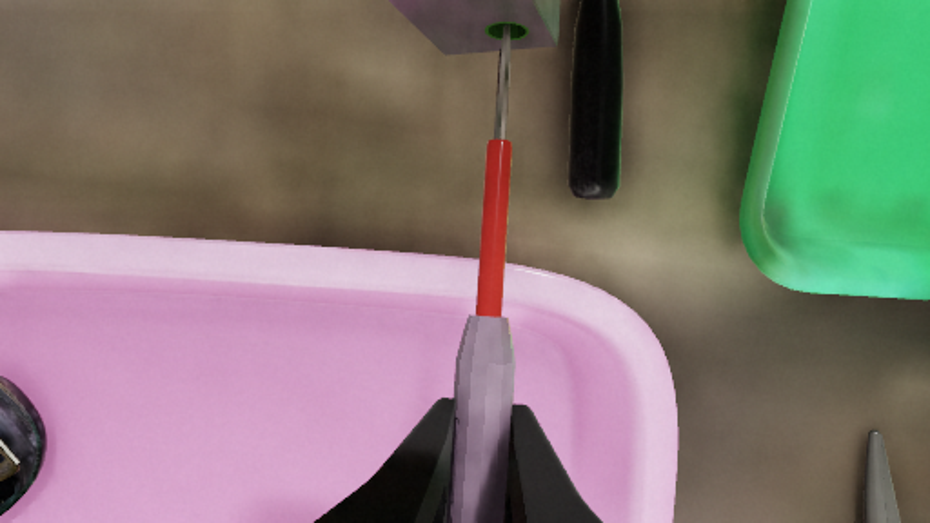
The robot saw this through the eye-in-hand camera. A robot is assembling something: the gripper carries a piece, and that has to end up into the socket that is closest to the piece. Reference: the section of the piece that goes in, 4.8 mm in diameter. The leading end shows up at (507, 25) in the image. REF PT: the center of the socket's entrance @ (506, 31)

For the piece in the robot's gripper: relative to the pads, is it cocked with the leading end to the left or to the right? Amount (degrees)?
left, 1°
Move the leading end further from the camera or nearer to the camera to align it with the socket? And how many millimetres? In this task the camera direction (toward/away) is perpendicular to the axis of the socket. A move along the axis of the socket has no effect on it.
further, 2.7 mm
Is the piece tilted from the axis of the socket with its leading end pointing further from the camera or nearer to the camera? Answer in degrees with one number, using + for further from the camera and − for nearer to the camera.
1
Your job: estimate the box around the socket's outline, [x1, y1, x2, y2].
[488, 23, 525, 39]
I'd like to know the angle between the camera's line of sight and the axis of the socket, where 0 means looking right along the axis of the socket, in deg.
67°
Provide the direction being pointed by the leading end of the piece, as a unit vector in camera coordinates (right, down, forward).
[0.07, -1.00, 0.05]
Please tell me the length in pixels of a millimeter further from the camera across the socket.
2.2
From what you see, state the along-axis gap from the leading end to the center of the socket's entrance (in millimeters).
0.0 mm
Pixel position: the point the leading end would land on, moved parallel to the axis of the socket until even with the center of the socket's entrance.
(507, 25)
